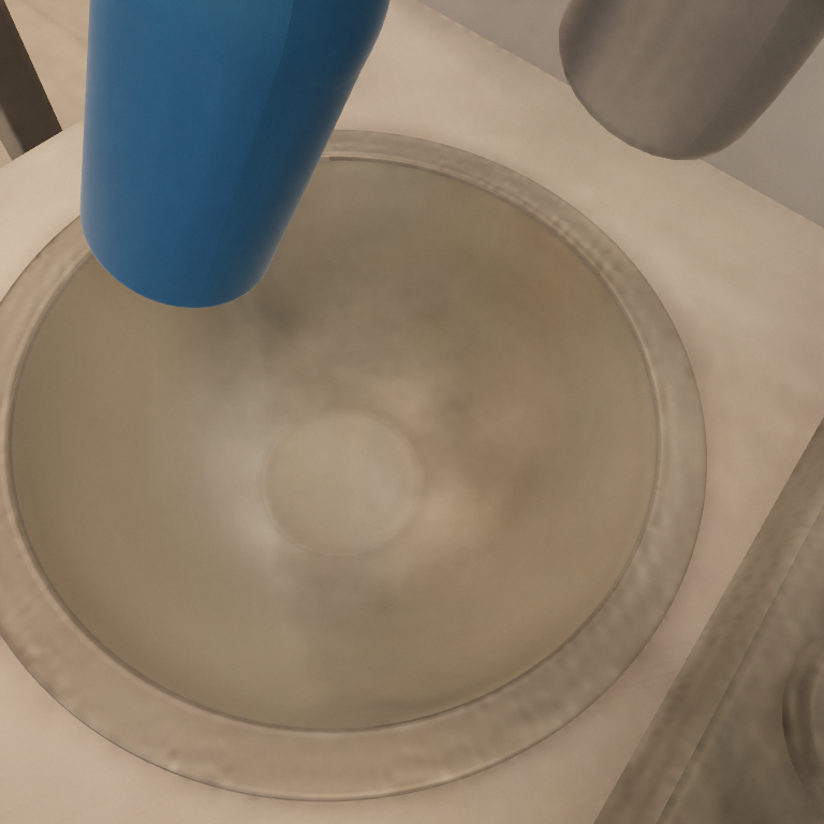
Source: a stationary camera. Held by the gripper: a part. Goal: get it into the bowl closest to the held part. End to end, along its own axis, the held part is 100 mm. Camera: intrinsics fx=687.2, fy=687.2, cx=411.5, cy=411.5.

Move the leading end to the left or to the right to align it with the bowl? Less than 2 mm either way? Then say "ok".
Right
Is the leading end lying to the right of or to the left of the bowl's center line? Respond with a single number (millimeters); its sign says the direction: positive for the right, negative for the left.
-27.0
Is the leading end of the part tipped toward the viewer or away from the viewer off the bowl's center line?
Away
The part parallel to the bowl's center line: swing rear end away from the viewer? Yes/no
Yes
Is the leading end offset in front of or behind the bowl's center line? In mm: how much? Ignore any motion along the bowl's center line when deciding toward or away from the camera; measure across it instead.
Behind, 11.5 mm
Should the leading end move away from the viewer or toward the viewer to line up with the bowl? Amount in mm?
Toward, 11.5 mm
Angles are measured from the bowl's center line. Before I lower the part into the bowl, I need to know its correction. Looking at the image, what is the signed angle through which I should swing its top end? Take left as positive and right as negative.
19.6°
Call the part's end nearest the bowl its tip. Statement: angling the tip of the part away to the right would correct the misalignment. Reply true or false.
true
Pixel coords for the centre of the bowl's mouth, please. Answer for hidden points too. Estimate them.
[347, 380]
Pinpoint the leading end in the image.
[180, 234]
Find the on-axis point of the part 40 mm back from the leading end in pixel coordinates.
[227, 48]
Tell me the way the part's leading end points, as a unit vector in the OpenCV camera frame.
[-0.43, 0.37, 0.82]
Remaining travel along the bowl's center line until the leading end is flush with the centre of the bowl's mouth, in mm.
39.3 mm
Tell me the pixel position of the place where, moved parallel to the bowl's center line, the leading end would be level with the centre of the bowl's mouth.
[218, 356]
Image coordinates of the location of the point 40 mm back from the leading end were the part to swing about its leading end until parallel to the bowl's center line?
[108, 7]
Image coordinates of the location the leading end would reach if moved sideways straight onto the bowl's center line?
[345, 265]
